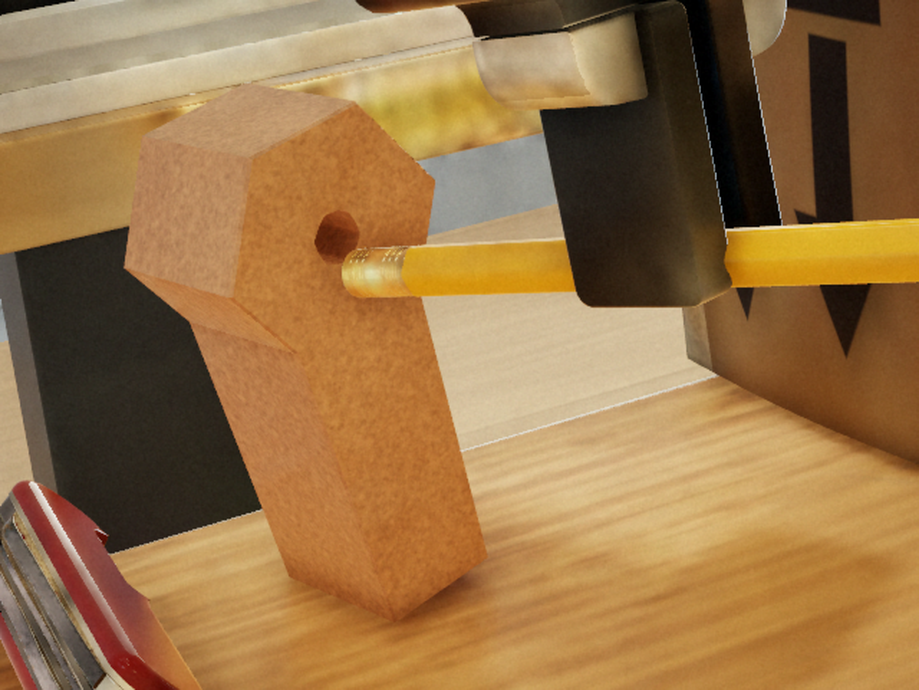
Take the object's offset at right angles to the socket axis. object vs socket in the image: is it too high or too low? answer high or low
low
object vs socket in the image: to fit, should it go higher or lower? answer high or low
high
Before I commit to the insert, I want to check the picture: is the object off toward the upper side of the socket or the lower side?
It's off toward the lower side in the picture.
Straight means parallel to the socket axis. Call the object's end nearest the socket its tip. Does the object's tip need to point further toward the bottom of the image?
No
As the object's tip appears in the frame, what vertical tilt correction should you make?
Tip tilted up
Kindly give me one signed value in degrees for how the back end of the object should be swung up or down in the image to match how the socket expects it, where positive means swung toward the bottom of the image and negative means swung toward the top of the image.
+11°
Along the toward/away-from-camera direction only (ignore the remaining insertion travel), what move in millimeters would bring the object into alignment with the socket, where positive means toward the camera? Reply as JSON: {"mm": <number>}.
{"mm": -3}
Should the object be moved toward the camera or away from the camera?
away from the camera
